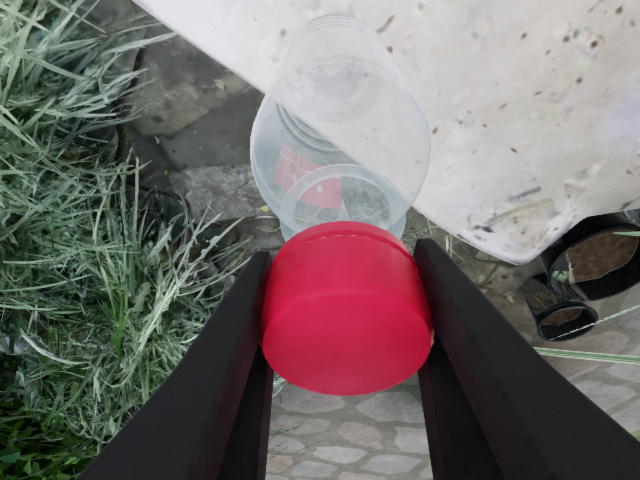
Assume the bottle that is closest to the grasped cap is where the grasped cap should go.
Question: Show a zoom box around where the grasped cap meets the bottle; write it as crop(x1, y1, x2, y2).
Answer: crop(220, 150, 440, 370)
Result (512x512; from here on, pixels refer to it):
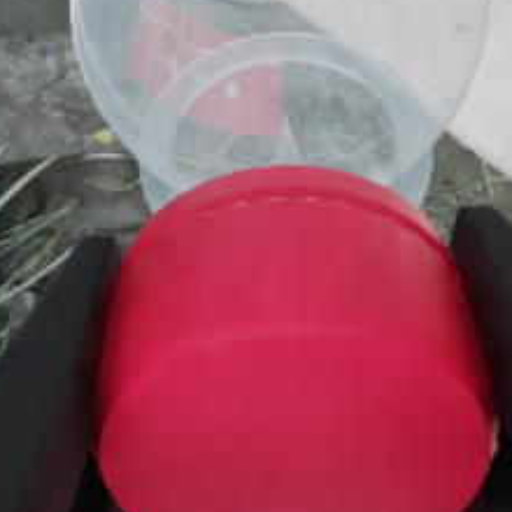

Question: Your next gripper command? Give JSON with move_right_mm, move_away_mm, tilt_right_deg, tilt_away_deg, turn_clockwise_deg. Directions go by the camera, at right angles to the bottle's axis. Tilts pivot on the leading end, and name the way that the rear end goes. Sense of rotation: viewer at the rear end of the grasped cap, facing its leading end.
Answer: {"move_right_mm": 0.5, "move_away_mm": -0.8, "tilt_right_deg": 0, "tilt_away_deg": 2, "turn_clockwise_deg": 0}
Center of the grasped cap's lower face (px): (285, 307)
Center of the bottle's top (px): (288, 265)
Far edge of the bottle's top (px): (292, 353)
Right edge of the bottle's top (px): (419, 260)
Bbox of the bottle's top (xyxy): [161, 160, 419, 352]
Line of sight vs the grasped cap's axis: 43°
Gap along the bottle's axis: 4.8 mm
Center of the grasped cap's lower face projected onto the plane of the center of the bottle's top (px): (283, 272)
